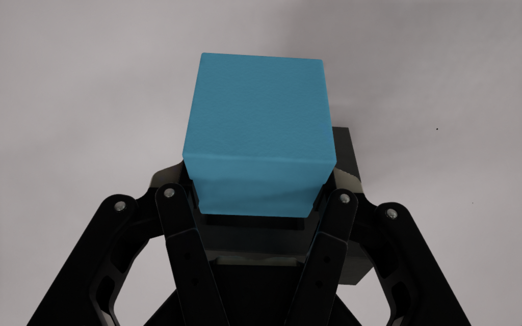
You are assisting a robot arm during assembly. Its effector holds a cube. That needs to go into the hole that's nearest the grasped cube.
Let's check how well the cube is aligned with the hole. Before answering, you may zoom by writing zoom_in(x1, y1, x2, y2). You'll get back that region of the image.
zoom_in(90, 56, 360, 326)
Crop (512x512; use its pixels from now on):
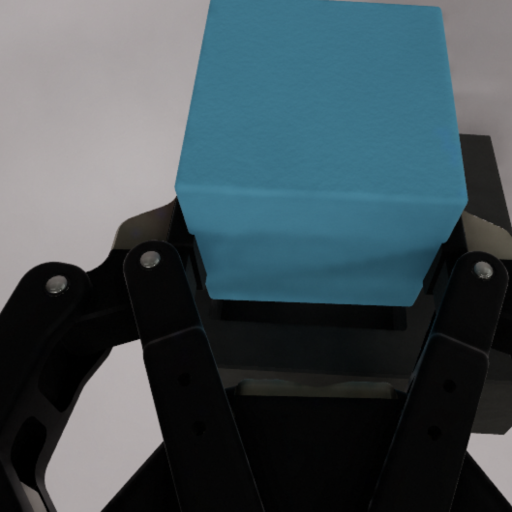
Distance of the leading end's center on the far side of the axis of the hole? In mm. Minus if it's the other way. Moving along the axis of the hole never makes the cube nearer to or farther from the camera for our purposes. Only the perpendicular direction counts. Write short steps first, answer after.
Leading end at [314, 215], hole at [312, 243]
Gap along the axis ≈ 20.4 mm
Pushed straight in, it lands at [312, 251]
Its miss has a component of 8.3 px closer to the camera
Scale that way ≈ 2.31 px/mm
Offset = 8.3 / 2.31 = 3.6 mm
Answer: -3.6
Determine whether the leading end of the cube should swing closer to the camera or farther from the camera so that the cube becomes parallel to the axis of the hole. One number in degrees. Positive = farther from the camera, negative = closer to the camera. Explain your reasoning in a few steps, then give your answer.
If it were straight, the cube would be seen about 39° from end-on
It's seen about 30° from end-on
Its back end leans 39 - 30 = 9° closer to the camera, so its leading end points farther from the camera
Answer: -9
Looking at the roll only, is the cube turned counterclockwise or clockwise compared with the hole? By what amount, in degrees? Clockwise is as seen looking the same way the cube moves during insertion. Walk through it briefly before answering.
Across its leading end, its midline runs from [221, 211] to [407, 219]
Matched to the hole, that would run from [221, 209] to [407, 221]
So it's rolled about 1° counterclockwise
Answer: counterclockwise, 1 degree
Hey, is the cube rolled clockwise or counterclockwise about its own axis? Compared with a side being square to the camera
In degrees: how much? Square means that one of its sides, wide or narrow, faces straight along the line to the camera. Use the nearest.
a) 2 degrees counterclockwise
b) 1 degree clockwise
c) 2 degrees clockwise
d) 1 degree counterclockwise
a
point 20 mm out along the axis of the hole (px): [315, 207]
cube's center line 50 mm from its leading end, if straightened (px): [324, 91]
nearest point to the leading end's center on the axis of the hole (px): [315, 206]
